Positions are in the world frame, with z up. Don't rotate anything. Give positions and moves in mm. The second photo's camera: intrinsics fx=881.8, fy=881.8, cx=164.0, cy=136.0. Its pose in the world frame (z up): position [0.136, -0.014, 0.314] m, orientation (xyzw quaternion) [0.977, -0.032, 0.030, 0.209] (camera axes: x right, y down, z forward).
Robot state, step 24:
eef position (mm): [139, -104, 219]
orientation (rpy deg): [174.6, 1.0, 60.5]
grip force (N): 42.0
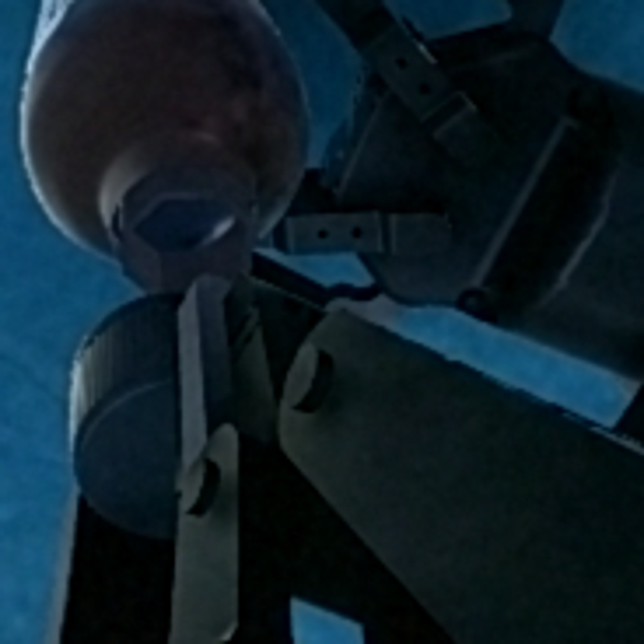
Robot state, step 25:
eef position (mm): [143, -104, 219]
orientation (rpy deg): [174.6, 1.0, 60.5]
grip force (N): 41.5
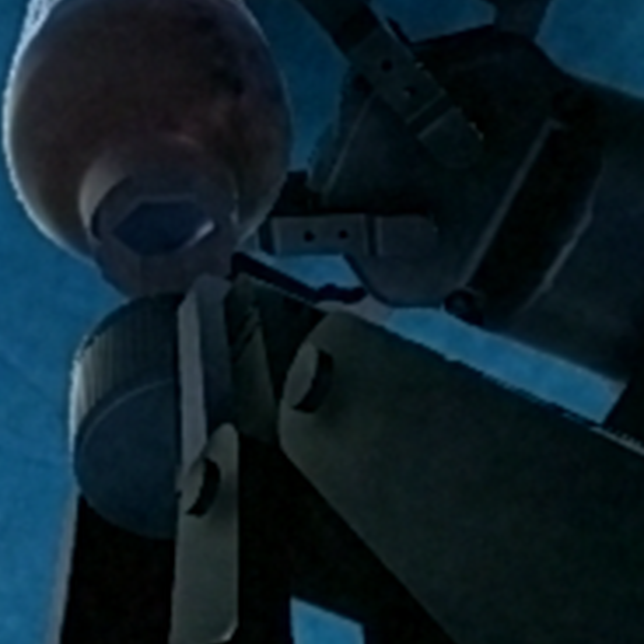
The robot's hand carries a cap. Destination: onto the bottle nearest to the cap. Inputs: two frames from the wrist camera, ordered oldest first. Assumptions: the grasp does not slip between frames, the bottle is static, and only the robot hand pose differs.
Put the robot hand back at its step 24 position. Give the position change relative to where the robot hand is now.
[-4, 0, 0]
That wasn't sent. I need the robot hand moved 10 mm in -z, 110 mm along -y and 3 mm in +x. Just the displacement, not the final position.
[3, -110, -10]
